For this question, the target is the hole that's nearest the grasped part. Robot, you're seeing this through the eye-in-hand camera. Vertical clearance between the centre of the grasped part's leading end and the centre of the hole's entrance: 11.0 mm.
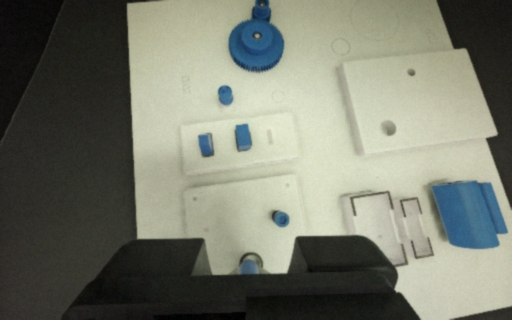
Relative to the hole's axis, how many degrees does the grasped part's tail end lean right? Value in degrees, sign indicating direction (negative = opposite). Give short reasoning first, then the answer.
Leading end at (248, 269)
10 mm back along its center line: (248, 273)
If it were straight, that would be at (248, 273)
The difference has a component of 0.2 px left
At about 1.25 px/mm, that's 0.2 / 1.25 = 0.2 mm
Its tail end leans asin(0.2 / 10) = 1° that way, so its leading end points right
So: -1
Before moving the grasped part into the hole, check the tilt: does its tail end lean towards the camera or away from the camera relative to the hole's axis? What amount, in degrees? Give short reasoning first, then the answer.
If it were straight, the grasped part would be seen about 19° from end-on
It's seen about 19° from end-on
Its tail end leans 19 - 19 = 0°
So: 0°
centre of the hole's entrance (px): (251, 265)
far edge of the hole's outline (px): (251, 275)
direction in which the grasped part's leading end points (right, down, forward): [-0.04, 0.18, 0.98]
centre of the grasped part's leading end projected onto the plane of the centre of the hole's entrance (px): (248, 264)
